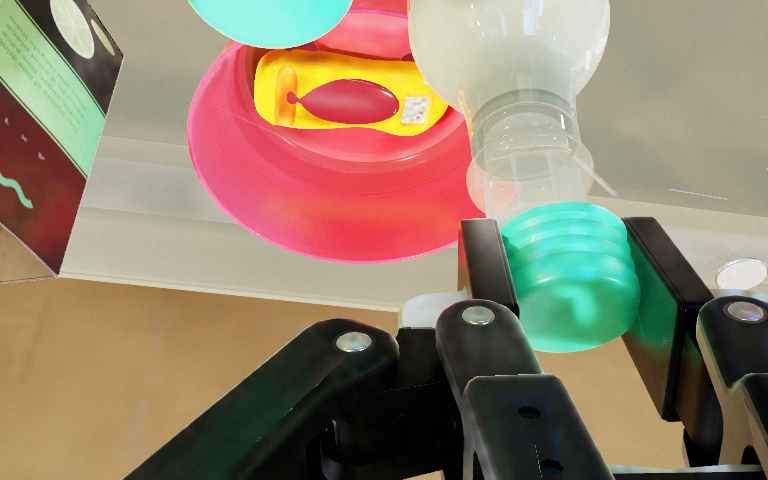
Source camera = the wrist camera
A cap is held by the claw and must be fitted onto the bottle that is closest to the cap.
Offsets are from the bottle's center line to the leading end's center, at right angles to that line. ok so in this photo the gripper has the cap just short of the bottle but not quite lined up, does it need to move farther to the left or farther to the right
farther to the left
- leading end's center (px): [558, 244]
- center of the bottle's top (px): [538, 235]
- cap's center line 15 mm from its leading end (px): [569, 309]
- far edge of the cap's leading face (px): [563, 283]
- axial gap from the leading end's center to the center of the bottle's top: 2.3 mm
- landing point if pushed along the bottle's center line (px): [556, 234]
